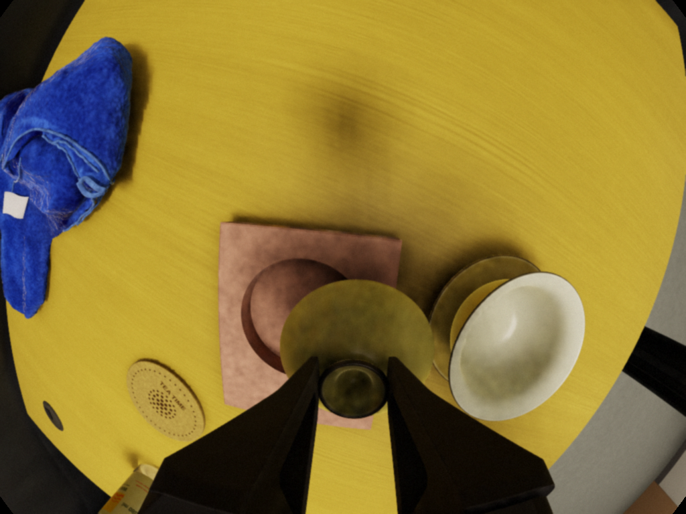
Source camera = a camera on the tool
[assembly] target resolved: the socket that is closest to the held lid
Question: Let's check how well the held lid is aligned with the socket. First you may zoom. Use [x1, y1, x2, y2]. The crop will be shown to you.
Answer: [180, 134, 560, 514]
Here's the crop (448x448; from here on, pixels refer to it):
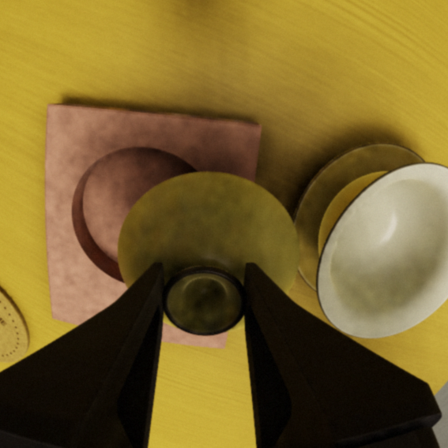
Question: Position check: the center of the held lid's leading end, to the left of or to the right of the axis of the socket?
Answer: right
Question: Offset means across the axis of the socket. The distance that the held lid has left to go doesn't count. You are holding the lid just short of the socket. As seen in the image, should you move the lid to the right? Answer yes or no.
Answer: No
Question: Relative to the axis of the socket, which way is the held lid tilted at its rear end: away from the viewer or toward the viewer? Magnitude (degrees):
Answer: 0°
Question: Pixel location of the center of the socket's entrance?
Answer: [142, 222]
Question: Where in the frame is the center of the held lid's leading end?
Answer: [207, 260]
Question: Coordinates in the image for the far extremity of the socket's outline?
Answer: [125, 283]
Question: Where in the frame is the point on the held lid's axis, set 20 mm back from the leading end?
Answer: [205, 284]
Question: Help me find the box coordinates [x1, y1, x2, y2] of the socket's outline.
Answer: [71, 147, 219, 287]
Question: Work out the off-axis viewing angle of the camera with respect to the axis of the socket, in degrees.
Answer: 24
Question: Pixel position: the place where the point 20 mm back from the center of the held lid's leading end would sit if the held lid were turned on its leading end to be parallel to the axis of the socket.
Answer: [206, 285]
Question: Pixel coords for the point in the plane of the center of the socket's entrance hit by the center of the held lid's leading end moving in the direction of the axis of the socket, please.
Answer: [209, 229]
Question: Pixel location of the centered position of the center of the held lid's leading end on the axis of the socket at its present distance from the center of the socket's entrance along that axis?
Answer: [125, 251]
